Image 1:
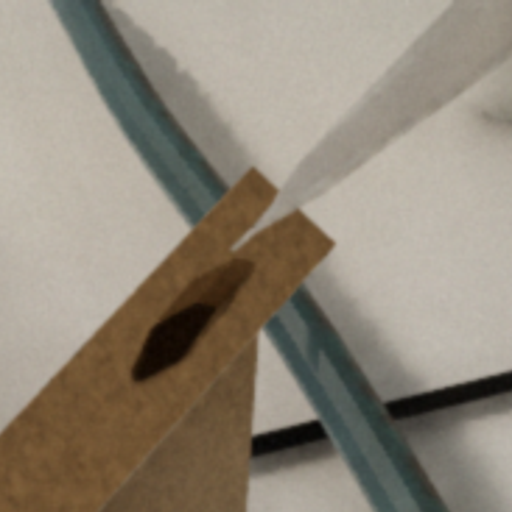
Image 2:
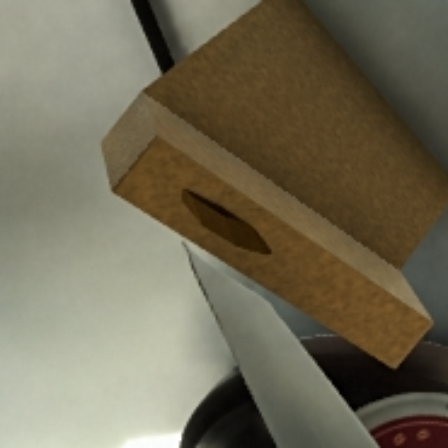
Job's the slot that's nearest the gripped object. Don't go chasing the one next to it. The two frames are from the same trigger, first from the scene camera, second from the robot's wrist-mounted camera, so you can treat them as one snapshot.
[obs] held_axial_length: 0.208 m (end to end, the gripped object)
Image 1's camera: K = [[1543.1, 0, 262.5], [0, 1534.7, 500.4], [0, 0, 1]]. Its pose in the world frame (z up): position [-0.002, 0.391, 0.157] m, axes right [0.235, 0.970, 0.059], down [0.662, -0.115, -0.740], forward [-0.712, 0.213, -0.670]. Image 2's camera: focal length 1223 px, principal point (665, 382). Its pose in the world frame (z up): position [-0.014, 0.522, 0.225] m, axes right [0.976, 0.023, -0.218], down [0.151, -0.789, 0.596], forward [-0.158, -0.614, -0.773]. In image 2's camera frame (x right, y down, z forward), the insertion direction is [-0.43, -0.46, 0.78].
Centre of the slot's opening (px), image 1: (191, 315)
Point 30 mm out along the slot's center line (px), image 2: (256, 299)
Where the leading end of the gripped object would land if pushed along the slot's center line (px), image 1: (207, 283)
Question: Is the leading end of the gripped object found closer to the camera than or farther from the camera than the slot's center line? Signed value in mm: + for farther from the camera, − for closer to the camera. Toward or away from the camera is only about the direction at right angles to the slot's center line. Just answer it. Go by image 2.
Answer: -2.5
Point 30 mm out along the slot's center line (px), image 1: (294, 199)
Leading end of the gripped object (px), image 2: (225, 276)
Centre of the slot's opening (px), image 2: (225, 225)
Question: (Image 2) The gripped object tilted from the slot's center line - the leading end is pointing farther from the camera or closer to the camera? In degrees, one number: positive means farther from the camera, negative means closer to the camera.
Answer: 2
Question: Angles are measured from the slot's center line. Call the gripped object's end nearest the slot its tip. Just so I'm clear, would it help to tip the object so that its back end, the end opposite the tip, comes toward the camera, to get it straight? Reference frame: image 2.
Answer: No
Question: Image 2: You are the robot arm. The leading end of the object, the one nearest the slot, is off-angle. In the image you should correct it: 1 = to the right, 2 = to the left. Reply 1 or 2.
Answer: 1
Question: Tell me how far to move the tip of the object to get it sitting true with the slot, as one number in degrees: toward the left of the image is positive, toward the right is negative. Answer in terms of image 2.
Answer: -3°
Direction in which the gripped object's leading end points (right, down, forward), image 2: [-0.47, -0.41, 0.78]
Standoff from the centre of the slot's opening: 24.6 mm
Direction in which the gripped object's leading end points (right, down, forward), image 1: [-0.36, 0.14, 0.92]
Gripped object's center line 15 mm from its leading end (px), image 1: (370, 118)
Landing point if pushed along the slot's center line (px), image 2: (203, 216)
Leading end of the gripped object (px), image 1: (292, 187)
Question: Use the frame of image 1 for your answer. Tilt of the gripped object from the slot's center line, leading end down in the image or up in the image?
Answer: Up
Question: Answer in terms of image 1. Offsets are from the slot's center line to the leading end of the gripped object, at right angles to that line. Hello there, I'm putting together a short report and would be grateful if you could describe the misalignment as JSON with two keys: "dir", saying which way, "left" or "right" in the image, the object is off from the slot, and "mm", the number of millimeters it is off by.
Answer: {"dir": "right", "mm": 1.7}
